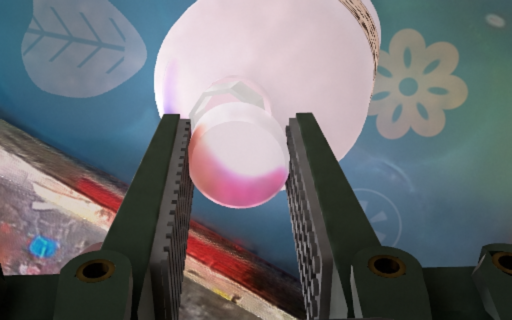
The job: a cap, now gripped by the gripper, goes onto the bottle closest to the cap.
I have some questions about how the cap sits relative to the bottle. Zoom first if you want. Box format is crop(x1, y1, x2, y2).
crop(140, 20, 330, 210)
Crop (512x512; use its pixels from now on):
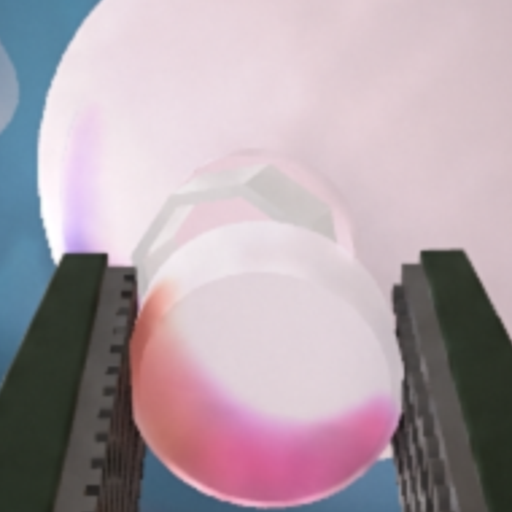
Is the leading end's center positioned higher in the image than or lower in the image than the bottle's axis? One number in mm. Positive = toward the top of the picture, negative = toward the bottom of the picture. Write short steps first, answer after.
Leading end at (266, 342), bottle at (226, 280)
Gap along the axis ≈ 8.4 mm
Pushed straight on, it lands at (284, 320)
Its miss has a component of 36.7 px toward the bottom of the picture
Scale that way ≈ 8.6 px/mm
Offset = 36.7 / 8.6 = 4.3 mm
So: -4.3
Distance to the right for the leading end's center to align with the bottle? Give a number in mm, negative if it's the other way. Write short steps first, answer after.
Leading end at (266, 342), bottle at (226, 280)
Gap along the axis ≈ 8.4 mm
Pushed straight on, it lands at (284, 320)
Its miss has a component of 57.3 px to the right
Scale that way ≈ 8.67 px/mm
Offset = 57.3 / 8.67 = 6.6 mm
So: -6.6
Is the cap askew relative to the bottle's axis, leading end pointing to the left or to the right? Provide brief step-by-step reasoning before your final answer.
Leading end at (266, 342)
10 mm back along its center line: (266, 370)
If it were straight, that would be at (242, 371)
The difference has a component of 23.3 px to the right
At about 9.62 px/mm, that's 23.3 / 9.62 = 2.4 mm
Its tail end leans asin(2.4 / 10) = 14° that way, so its leading end points to the left
So: Left
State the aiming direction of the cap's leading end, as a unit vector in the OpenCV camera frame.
[-0.03, -0.30, 0.95]
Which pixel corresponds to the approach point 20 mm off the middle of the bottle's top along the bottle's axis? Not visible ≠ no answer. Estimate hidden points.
(173, 331)
